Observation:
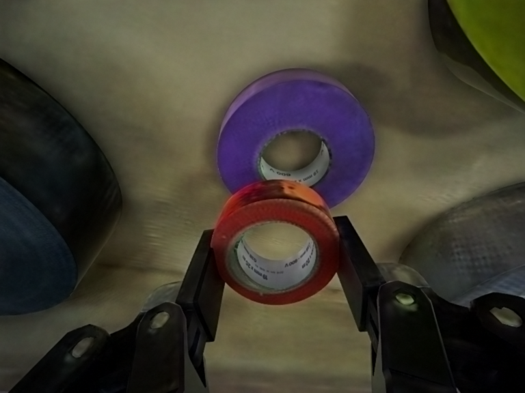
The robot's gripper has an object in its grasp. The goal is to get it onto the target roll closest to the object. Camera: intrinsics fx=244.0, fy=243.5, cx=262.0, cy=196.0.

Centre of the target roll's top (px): (295, 164)
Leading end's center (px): (275, 232)
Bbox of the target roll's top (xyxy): [216, 80, 375, 219]
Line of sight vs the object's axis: 35°
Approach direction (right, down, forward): [0.00, -0.65, 0.76]
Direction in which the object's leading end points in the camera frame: [0.02, -0.45, 0.89]
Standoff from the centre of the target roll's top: 24 mm
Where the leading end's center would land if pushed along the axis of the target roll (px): (273, 197)
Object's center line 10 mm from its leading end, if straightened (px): (276, 250)
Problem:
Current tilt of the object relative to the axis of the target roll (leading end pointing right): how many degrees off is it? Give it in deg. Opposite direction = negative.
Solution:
-1
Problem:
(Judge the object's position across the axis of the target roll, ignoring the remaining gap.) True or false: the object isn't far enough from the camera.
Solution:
False
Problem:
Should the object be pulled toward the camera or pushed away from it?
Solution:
pulled
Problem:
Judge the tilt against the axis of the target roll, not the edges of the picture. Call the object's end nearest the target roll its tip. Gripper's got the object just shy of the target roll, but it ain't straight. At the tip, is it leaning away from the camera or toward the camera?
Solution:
Away
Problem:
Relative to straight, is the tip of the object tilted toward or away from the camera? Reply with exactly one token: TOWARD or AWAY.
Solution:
AWAY
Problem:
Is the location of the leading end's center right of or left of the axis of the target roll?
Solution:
Left
